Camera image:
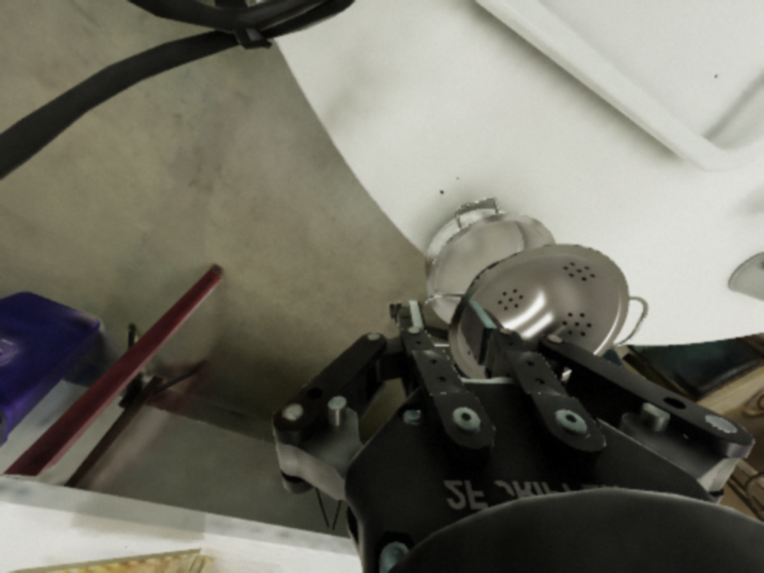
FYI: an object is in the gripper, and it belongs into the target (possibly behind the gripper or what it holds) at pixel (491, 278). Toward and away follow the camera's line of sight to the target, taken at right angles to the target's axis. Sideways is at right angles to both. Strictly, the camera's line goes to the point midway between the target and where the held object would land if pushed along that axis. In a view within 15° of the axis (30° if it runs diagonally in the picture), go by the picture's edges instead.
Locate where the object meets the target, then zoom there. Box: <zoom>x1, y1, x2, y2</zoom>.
<zoom>390, 180, 590, 380</zoom>
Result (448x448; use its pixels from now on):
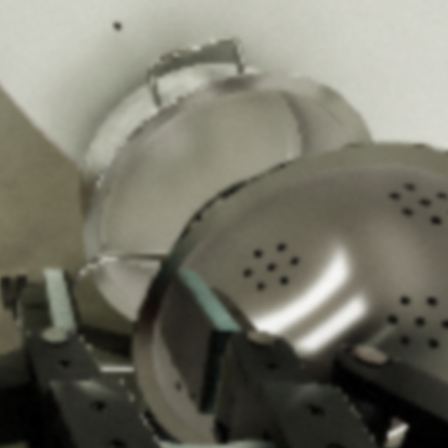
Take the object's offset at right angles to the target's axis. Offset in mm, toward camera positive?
-4.1 mm
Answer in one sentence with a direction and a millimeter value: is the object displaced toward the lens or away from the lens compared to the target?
It is displaced 4.1 mm away from the lens.
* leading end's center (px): (261, 256)
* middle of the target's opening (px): (229, 220)
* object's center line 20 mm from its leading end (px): (291, 289)
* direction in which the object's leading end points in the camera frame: [-0.01, -0.44, 0.90]
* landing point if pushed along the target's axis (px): (235, 227)
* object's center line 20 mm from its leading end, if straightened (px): (295, 293)
